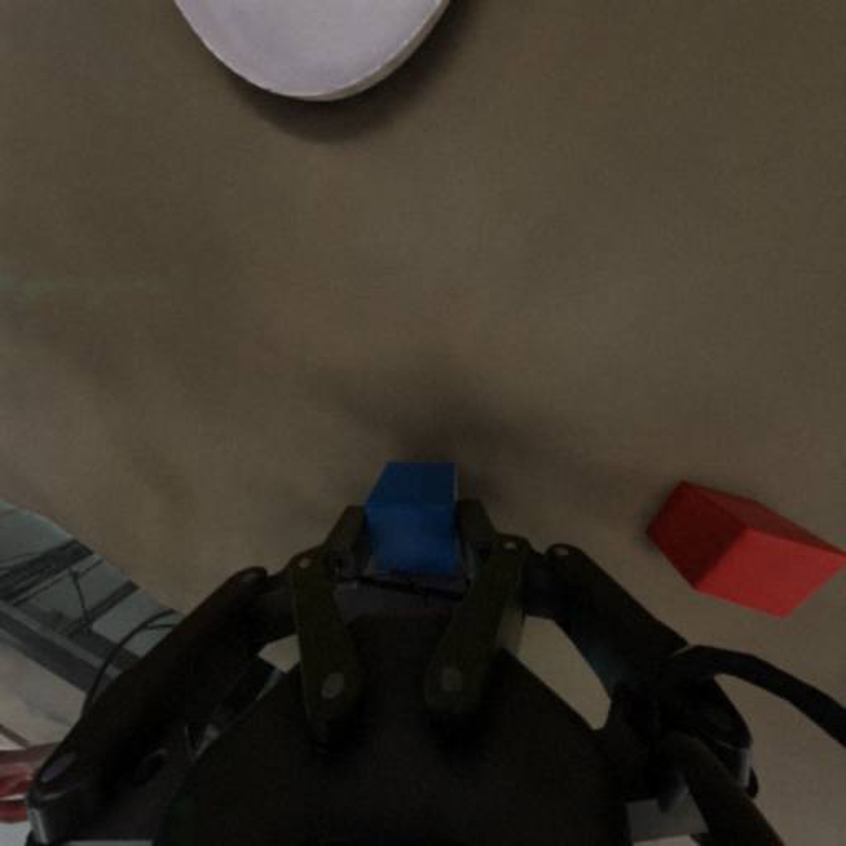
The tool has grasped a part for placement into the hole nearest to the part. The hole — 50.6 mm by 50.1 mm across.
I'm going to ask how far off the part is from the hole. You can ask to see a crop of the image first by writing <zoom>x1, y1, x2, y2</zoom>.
<zoom>320, 450, 520, 650</zoom>
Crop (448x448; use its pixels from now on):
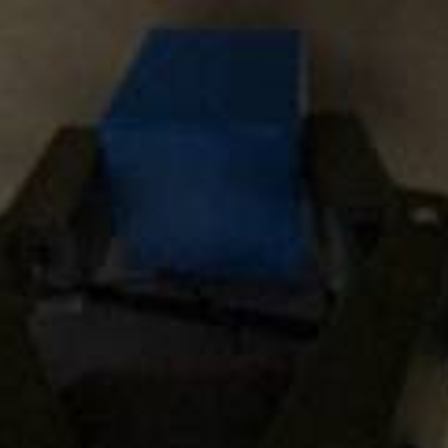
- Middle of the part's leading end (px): (224, 207)
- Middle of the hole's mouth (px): (226, 211)
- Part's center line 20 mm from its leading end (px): (219, 154)
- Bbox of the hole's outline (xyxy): [120, 150, 313, 295]
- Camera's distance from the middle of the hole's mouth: 19.4 cm
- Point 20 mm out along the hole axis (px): (223, 158)
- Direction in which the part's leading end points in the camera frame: [0.07, 0.94, 0.34]
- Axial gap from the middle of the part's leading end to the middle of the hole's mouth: 3.4 mm
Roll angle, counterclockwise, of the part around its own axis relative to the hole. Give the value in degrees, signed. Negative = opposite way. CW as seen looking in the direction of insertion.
3
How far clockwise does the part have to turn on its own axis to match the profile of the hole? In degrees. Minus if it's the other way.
3
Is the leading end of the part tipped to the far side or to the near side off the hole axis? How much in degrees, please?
2 degrees to the far side
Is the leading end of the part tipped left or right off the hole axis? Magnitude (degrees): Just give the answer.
1 degree right
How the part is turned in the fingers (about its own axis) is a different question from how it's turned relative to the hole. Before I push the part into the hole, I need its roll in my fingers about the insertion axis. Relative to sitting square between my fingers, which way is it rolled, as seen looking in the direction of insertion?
Clockwise
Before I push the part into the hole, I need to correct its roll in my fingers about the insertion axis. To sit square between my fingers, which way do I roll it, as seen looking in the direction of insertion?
Counterclockwise
